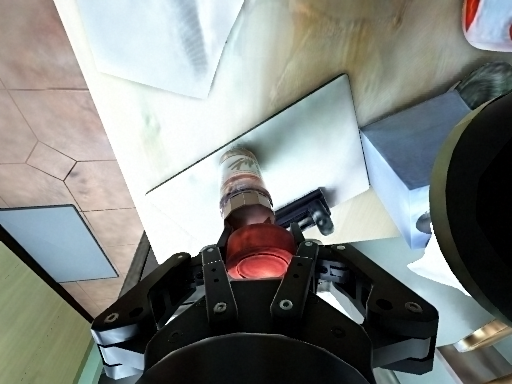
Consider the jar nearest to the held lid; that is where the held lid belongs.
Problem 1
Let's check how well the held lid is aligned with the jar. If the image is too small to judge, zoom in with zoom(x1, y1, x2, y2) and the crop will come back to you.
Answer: zoom(180, 150, 320, 290)
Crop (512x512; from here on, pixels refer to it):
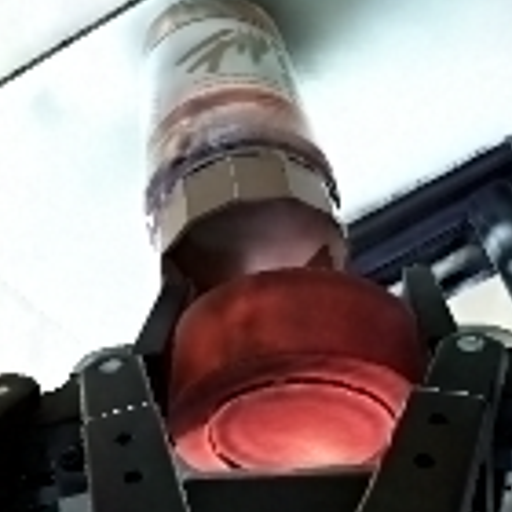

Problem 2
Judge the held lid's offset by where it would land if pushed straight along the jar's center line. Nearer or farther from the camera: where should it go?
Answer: nearer

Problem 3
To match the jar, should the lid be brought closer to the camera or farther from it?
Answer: Closer

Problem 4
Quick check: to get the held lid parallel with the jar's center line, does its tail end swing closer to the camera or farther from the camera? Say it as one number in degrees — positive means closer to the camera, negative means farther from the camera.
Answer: 2

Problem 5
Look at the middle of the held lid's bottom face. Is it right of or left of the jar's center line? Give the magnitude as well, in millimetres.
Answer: 5 mm right

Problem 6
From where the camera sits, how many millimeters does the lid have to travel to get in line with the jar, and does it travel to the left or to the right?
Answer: 5 mm, to the left

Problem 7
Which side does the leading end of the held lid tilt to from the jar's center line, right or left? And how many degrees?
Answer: 10° right

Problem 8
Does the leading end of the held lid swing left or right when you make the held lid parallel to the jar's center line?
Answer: left
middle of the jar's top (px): (256, 271)
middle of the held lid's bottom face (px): (297, 350)
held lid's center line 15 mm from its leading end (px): (299, 411)
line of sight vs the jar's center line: 46°
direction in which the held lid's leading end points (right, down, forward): [-0.01, -0.63, 0.78]
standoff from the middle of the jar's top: 24 mm
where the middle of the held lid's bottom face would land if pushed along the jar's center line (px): (279, 274)
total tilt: 10°
